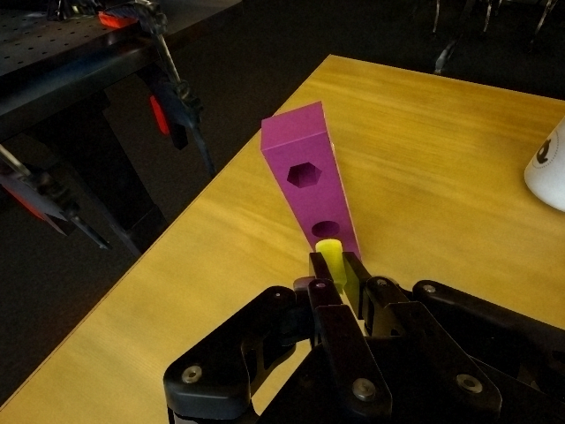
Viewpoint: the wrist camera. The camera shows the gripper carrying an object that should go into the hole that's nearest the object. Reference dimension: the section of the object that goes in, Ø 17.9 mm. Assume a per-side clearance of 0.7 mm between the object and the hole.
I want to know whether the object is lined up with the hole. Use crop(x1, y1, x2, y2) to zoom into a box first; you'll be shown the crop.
crop(290, 210, 390, 310)
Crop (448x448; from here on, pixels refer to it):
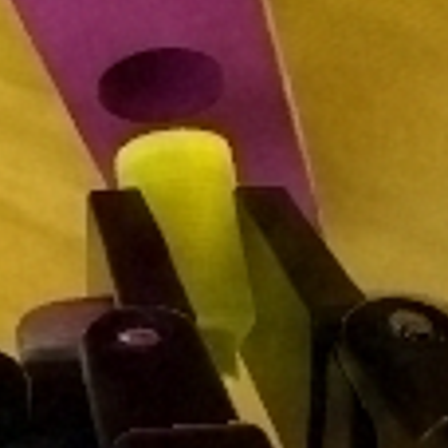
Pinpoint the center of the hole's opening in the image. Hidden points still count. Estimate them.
(161, 87)
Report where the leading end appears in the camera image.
(172, 154)
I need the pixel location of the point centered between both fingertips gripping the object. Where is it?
(181, 257)
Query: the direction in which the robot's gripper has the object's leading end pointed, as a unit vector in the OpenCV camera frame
[-0.03, -0.84, 0.54]
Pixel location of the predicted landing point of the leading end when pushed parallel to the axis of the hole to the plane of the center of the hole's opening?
(161, 80)
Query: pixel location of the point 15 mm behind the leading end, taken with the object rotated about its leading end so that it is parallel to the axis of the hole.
(186, 251)
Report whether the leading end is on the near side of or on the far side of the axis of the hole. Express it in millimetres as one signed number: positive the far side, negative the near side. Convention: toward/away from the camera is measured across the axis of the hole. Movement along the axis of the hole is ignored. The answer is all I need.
-1.6
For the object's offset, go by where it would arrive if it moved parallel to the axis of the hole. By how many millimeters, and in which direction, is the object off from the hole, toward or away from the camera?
1.6 mm toward the camera
